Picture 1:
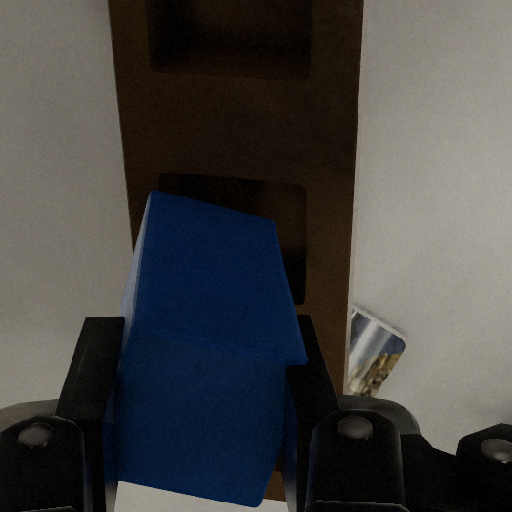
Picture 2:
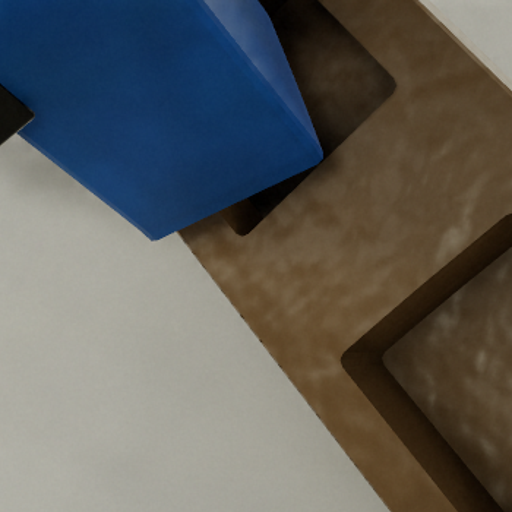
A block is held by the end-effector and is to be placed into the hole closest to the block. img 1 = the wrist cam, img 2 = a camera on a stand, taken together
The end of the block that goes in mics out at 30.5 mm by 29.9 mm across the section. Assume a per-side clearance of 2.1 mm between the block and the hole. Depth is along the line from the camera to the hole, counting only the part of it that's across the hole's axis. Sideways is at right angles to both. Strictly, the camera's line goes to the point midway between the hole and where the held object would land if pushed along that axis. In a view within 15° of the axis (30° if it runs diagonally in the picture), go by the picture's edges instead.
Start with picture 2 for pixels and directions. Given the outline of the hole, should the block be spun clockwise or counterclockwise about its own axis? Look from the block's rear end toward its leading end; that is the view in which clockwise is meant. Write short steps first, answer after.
Across its leading end, its midline runs from [129, 167] to [296, 81]
Matched to the hole, that would run from [138, 186] to [285, 62]
So it's rolled about 16° clockwise
Answer: counterclockwise
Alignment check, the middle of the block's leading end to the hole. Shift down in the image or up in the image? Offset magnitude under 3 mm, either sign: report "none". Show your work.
Leading end at [210, 125], hole at [252, 91]
Gap along the axis ≈ 6.8 mm
Pushed straight in, it lands at [230, 133]
Its miss has a component of 46.8 px down in the image
Scale that way ≈ 6.29 px/mm
Offset = 46.8 / 6.29 = 7.4 mm
Answer: up
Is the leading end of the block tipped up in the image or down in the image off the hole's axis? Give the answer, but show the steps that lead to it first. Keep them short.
Leading end at [210, 125]
30 mm back along its center line: [116, 26]
If it were straight, that would be at [102, 88]
The difference has a component of 62.2 px up in the image
At about 7.56 px/mm, that's 62.2 / 7.56 = 8.2 mm
Its rear end leans asin(8.2 / 30) = 16° that way, so its leading end points down in the image
Answer: down
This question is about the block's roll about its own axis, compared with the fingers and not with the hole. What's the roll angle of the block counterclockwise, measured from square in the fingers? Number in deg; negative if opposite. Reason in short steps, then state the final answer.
Across its leading end, its midline runs from [129, 167] to [296, 81]
Square in the fingers, that would run from [137, 185] to [286, 63]
So it's rolled about 15° clockwise
Answer: -15
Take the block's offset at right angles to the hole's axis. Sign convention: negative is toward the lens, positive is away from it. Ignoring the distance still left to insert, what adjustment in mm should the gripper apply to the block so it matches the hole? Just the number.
-0.9
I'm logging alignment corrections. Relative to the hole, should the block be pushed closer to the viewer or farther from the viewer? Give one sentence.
It should be pushed closer to the viewer.
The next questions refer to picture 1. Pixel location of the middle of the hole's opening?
[233, 240]
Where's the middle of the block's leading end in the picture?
[198, 263]
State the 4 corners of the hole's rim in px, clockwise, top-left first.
[157, 171], [307, 182], [305, 305], [167, 292]
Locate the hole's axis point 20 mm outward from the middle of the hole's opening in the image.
[217, 293]
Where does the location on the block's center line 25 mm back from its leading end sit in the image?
[197, 316]
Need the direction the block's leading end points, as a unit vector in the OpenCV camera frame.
[-0.04, -0.33, 0.94]
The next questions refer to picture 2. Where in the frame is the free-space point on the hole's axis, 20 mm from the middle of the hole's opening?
[190, 64]
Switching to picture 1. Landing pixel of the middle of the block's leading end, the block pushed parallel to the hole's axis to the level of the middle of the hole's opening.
[204, 246]
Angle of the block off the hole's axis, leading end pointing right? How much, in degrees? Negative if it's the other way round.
-9
